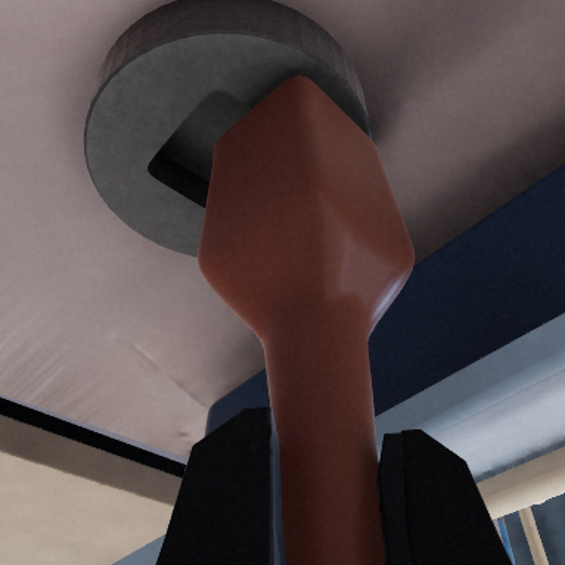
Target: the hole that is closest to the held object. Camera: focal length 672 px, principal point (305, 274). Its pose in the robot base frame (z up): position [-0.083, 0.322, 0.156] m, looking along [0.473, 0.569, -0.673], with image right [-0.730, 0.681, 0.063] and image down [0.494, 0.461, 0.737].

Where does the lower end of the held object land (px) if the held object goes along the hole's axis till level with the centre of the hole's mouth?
(295, 141)
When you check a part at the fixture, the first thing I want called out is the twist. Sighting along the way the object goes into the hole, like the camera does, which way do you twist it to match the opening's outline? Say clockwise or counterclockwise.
counterclockwise
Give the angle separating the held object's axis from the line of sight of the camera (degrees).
36°
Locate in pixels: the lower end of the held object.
(296, 149)
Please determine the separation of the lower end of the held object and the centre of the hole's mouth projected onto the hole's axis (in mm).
3.0 mm
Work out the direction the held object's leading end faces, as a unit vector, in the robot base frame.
[0.02, 0.01, -1.00]
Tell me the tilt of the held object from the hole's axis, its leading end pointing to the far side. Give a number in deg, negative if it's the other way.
1
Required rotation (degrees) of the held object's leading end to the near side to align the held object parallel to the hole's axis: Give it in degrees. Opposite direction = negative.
1
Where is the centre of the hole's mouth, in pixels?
(231, 164)
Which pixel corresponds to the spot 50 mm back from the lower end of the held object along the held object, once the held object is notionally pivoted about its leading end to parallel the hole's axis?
(309, 303)
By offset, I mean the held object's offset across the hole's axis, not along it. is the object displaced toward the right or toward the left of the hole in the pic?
toward the right
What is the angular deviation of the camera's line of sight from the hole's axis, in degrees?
38°
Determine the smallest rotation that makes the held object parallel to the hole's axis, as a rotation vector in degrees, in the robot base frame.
[-1, 1, 0]
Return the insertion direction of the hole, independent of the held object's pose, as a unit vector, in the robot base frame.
[0.00, 0.00, -1.00]
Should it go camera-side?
No.
